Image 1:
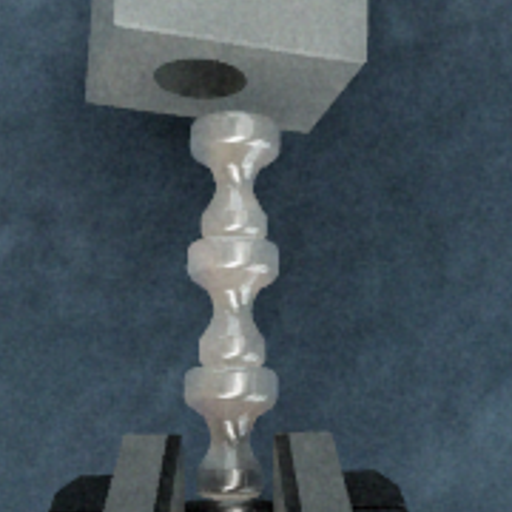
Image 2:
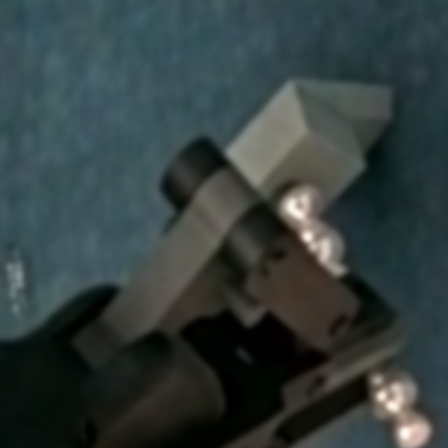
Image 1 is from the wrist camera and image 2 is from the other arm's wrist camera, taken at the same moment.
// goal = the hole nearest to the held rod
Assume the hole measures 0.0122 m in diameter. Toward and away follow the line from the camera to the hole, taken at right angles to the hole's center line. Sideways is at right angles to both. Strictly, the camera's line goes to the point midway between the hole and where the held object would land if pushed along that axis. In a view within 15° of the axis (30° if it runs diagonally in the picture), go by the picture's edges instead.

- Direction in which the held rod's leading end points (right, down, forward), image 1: [0.00, -0.98, 0.20]
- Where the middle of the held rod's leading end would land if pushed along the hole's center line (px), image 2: (293, 185)
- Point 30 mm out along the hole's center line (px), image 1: (190, 299)

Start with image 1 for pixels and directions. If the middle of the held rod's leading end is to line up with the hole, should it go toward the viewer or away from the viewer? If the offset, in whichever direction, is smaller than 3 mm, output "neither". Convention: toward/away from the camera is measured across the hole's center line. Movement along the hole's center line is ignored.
neither
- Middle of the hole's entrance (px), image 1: (200, 79)
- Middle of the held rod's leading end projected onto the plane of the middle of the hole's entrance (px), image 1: (237, 78)
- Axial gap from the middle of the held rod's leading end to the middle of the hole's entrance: 6.4 mm
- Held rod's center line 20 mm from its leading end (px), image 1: (233, 275)

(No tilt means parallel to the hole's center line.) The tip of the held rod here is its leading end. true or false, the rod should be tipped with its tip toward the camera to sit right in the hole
false

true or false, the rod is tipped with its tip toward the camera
true
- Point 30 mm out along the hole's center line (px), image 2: (313, 282)
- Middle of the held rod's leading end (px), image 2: (298, 202)
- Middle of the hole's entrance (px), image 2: (287, 200)
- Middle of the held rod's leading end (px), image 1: (235, 123)
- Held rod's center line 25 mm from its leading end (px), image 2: (330, 270)
